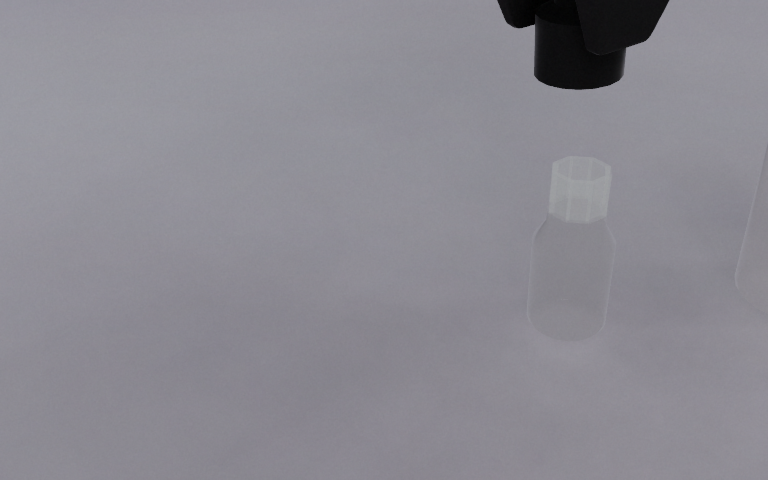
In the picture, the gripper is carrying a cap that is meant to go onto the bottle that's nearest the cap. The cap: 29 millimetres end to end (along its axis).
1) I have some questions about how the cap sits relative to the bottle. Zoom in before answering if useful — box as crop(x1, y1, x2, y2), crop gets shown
crop(440, 0, 720, 280)
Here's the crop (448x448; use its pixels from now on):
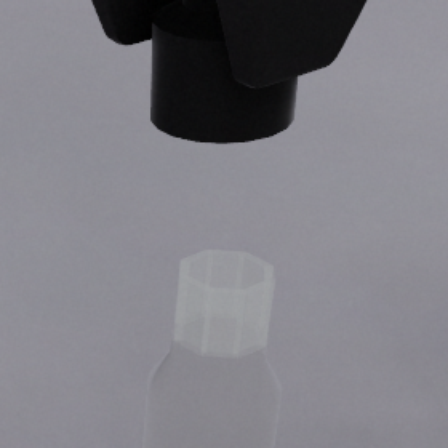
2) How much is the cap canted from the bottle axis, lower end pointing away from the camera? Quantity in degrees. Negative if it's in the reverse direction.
2.7
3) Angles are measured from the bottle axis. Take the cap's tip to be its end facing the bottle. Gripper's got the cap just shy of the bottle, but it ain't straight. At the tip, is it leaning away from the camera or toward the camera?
Away
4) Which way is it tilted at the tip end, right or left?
right
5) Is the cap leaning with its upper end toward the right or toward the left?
Its upper end is leaning toward the left.
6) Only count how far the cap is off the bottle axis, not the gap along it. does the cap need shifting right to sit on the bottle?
yes
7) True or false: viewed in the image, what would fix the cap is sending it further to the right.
True
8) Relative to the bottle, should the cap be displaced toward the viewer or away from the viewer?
Away from the viewer
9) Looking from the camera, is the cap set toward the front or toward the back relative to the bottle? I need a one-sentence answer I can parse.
It is set toward the front.
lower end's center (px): (221, 116)
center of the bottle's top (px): (227, 270)
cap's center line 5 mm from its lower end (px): (223, 79)
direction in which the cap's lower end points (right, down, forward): [0.08, 0.82, 0.56]
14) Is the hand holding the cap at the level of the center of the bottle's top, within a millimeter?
no
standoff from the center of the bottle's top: 24.4 mm
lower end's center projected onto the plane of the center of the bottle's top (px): (204, 282)
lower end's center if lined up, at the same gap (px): (245, 106)
